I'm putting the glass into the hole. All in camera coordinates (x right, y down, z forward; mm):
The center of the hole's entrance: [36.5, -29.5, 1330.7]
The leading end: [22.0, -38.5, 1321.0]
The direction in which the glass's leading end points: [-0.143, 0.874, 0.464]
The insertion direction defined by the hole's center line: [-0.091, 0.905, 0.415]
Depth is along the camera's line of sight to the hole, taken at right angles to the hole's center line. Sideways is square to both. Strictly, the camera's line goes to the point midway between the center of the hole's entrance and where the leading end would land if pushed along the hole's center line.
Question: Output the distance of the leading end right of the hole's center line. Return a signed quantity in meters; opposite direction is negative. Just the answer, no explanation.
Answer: -0.0152
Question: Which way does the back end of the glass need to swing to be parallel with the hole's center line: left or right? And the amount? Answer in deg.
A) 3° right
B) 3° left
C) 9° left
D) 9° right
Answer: B
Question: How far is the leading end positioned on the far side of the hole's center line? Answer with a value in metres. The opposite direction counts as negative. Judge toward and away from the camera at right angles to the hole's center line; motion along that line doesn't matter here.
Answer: -0.0060
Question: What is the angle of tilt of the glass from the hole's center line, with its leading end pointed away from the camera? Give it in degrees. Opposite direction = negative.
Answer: 3
